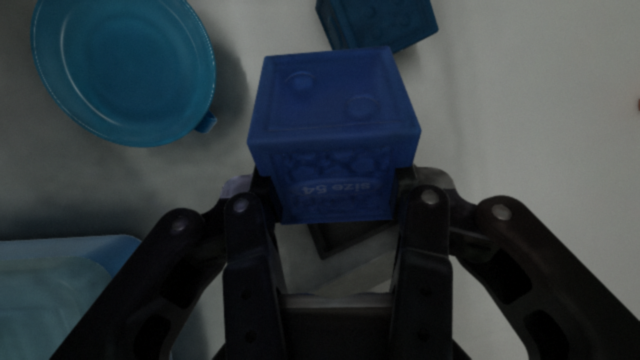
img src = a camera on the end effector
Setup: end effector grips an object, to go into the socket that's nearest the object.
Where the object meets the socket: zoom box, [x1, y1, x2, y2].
[230, 0, 580, 350]
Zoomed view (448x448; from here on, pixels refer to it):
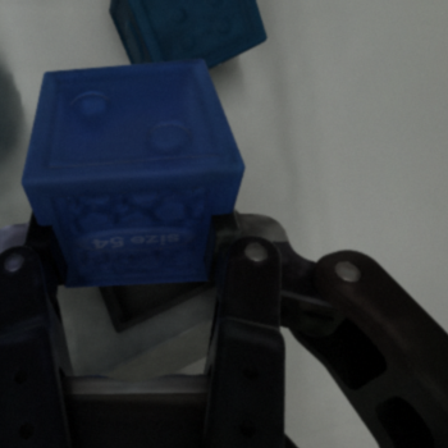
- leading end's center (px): (134, 227)
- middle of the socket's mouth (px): (155, 245)
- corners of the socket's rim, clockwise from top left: (83, 231), (181, 181), (246, 262), (121, 326)
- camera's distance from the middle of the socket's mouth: 15.5 cm
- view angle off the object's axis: 39°
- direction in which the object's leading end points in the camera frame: [0.08, 0.62, 0.78]
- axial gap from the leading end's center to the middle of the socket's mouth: 18.1 mm
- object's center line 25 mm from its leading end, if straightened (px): (114, 184)
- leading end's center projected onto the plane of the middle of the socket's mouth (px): (145, 252)
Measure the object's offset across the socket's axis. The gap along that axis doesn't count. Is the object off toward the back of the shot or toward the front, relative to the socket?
Toward the front
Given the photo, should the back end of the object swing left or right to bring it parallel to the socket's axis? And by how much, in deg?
13° left
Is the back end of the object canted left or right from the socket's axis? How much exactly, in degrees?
13° right
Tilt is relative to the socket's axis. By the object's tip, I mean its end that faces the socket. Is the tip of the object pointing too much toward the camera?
No
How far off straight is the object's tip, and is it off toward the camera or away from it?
4°, away from the camera
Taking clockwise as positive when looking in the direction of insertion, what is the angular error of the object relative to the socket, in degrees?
19°
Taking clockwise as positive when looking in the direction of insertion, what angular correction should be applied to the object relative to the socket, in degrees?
-19°
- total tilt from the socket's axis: 14°
